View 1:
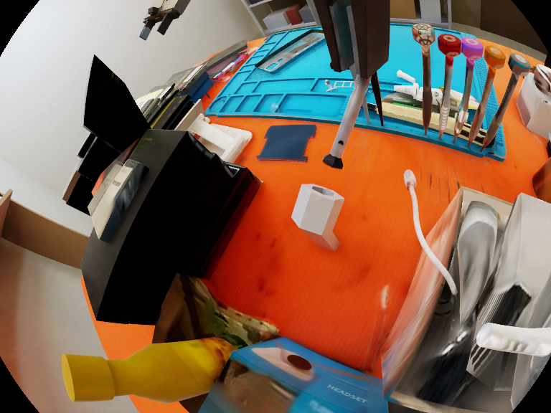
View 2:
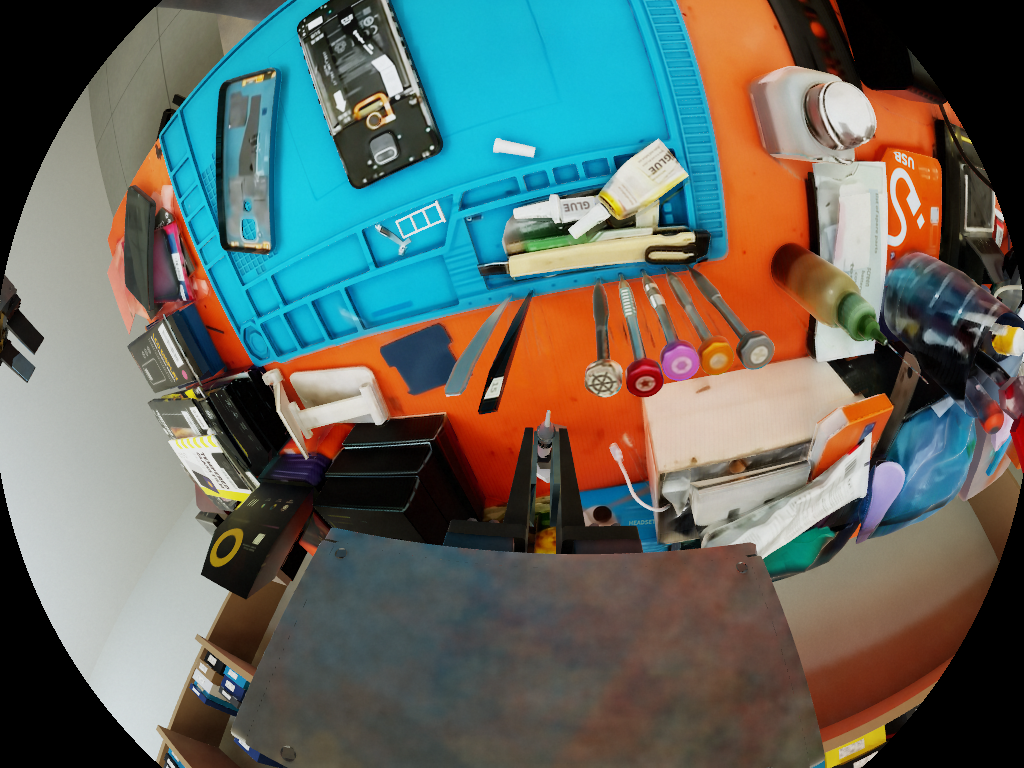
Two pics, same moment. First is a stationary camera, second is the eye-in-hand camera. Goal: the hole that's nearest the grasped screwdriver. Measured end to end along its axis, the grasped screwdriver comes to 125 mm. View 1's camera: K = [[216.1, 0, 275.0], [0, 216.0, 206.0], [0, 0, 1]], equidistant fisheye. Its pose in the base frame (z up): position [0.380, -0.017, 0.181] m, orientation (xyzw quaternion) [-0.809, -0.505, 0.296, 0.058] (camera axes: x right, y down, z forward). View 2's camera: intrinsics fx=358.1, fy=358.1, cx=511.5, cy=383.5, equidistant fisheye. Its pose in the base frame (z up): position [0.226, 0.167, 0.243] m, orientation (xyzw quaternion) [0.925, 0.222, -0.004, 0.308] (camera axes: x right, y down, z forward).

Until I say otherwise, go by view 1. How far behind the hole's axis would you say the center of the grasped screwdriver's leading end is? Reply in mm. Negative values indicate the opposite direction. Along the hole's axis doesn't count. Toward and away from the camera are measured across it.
+0.1
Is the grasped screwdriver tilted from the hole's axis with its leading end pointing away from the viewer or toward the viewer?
Away
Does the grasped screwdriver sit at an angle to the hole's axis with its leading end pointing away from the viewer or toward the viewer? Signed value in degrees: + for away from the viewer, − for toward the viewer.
+8
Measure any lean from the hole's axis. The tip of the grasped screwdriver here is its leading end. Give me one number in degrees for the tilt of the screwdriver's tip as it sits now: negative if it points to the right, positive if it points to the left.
+3°
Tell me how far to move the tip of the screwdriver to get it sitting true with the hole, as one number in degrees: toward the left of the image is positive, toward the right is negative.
-3°
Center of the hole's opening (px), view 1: [323, 191]
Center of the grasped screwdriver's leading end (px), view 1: [331, 165]
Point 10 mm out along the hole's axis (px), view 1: [328, 177]
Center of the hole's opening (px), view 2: [546, 458]
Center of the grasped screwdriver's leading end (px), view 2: [543, 453]
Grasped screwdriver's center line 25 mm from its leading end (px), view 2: [544, 448]
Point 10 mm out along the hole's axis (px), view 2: [545, 455]
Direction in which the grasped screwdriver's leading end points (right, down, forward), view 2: [0.07, 0.31, 0.95]
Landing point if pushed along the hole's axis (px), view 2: [545, 458]
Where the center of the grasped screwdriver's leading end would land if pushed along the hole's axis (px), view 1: [323, 191]
